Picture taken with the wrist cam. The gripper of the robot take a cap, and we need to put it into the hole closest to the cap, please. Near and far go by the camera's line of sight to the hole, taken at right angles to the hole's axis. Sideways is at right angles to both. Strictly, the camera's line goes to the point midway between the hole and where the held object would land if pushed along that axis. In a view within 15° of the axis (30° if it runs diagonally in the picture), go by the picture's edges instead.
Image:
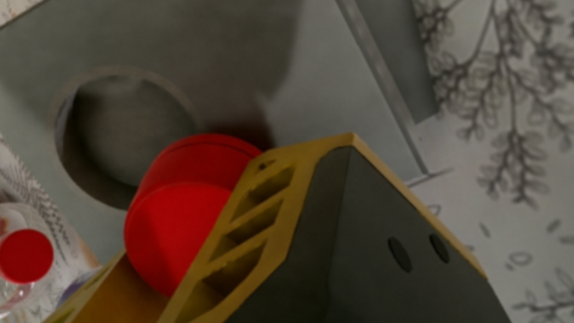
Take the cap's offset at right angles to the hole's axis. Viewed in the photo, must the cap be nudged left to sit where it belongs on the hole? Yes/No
Yes
